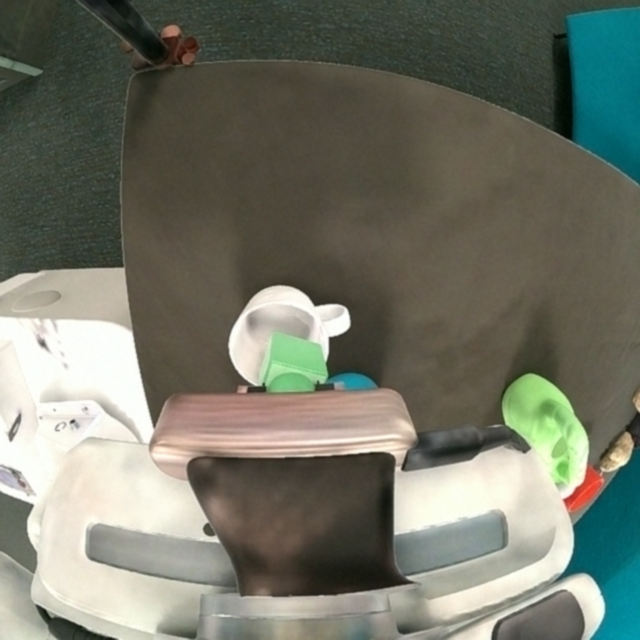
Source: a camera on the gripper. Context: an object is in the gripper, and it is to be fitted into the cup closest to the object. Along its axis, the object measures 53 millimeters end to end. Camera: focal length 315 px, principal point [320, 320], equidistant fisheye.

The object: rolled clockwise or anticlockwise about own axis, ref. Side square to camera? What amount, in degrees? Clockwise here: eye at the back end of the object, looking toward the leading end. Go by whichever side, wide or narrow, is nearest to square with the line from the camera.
19° clockwise

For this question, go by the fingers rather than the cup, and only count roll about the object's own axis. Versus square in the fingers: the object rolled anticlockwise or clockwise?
Clockwise

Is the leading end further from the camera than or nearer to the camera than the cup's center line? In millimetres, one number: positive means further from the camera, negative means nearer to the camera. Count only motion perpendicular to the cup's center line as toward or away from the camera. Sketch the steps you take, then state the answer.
Leading end at [290, 358], cup at [279, 349]
Gap along the axis ≈ 0.8 mm
Pushed straight in, it lands at [290, 358]
Its miss has a component of 8.5 px further from the camera
Scale that way ≈ 1.41 px/mm
Offset = 8.5 / 1.41 = 6.0 mm
Answer: +6.0

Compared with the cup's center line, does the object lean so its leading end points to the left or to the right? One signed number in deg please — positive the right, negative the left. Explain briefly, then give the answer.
Leading end at [290, 358]
30 mm back along its center line: [291, 386]
If it were straight, that would be at [290, 386]
The difference has a component of 0.2 px to the right
At about 1.85 px/mm, that's 0.2 / 1.85 = 0.1 mm
Its back end leans asin(0.1 / 30) = 0° that way
Answer: 0

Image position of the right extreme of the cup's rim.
[327, 349]

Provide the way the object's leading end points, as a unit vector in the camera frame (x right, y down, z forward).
[-0.10, -0.40, 0.91]

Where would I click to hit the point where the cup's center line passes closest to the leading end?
[279, 350]
